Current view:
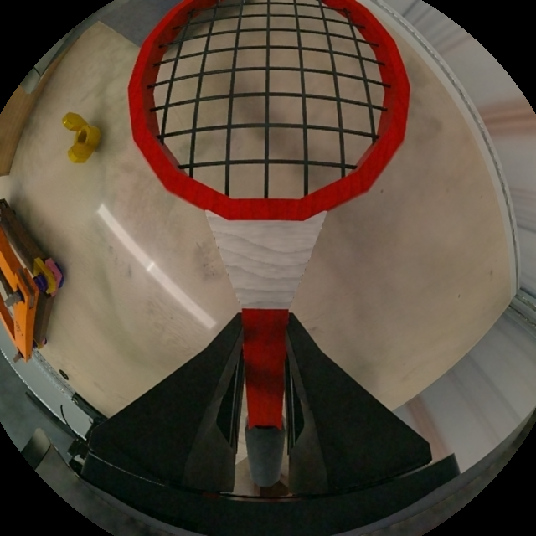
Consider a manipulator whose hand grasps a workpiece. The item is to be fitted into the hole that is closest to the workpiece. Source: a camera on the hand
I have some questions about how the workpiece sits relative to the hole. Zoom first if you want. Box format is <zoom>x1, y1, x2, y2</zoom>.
<zoom>230, 430, 330, 530</zoom>
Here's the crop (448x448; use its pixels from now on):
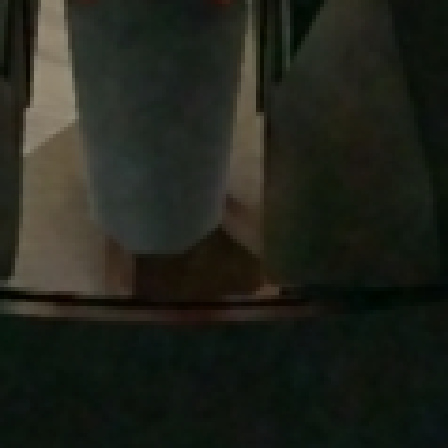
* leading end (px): (157, 202)
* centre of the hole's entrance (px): (193, 263)
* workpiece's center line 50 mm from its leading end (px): (157, 94)
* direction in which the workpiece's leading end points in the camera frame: [-0.01, 0.98, 0.21]
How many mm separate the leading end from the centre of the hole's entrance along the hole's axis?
Hard to tell from nearly end-on: about 0 to 10 mm. A side view would help.
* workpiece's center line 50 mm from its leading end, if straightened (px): (136, 131)
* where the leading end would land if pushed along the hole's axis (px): (159, 208)
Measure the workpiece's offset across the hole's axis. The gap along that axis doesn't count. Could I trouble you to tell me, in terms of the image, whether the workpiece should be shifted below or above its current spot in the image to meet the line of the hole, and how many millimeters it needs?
Below, 12.9 mm
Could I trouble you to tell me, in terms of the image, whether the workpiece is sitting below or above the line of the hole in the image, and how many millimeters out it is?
Above, 12.9 mm
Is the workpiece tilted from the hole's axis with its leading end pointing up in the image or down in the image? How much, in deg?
down, 8°
